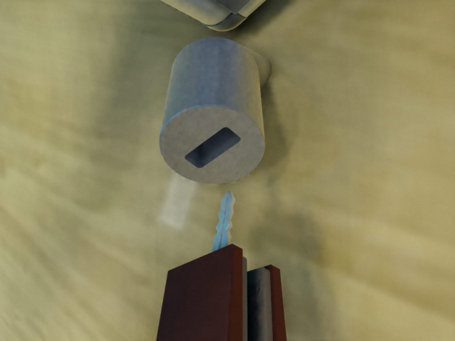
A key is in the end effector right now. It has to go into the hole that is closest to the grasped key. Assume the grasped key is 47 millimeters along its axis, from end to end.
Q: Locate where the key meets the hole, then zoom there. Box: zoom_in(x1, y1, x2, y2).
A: zoom_in(170, 90, 330, 250)
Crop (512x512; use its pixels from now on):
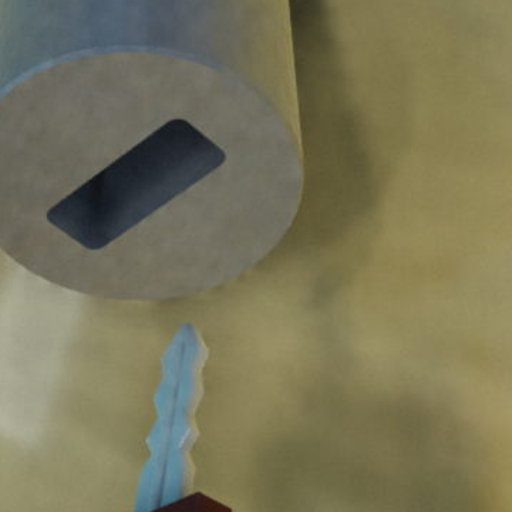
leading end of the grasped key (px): x=189, y=325
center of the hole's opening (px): x=134, y=187
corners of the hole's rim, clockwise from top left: x=40, y=215, x=178, y=114, x=231, y=157, x=94, y=253
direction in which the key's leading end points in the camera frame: [0.13, -0.85, 0.52]
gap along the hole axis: 9 mm
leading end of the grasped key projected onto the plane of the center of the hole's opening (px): x=189, y=257
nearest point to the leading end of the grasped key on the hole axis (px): x=131, y=256

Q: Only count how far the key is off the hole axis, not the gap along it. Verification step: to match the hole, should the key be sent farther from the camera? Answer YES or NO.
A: NO

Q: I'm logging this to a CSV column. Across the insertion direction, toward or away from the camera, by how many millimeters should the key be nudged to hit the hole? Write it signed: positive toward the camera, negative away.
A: 9

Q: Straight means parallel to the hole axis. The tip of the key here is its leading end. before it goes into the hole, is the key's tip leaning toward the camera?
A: yes

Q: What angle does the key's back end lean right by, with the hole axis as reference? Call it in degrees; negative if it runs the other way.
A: -7

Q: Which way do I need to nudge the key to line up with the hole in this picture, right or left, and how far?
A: Left, 5 mm

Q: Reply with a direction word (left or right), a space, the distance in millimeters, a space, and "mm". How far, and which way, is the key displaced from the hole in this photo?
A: right 5 mm
